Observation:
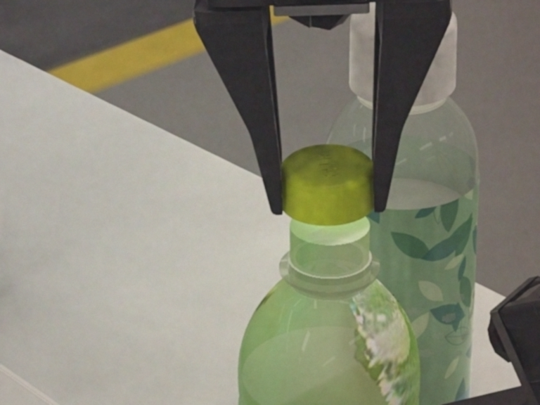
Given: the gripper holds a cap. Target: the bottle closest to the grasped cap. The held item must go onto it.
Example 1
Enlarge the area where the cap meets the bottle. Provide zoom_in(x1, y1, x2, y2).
zoom_in(260, 120, 420, 280)
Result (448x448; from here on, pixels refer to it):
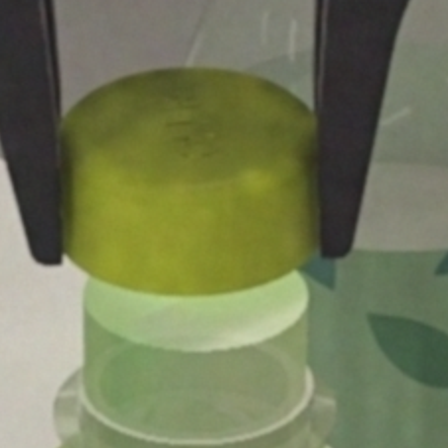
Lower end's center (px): [190, 229]
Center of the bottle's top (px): [195, 293]
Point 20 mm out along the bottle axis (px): [194, 138]
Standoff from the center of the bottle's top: 7.2 mm
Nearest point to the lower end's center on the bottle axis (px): [194, 238]
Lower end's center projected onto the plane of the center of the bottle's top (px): [190, 284]
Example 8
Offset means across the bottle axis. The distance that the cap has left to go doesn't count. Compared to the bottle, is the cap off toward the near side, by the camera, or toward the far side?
Toward the far side, 2.0 mm.
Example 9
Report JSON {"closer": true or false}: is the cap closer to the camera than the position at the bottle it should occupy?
{"closer": false}
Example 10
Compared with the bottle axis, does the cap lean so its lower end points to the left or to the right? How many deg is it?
Right, 1°
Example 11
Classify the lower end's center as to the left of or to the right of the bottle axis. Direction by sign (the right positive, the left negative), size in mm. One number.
-0.5
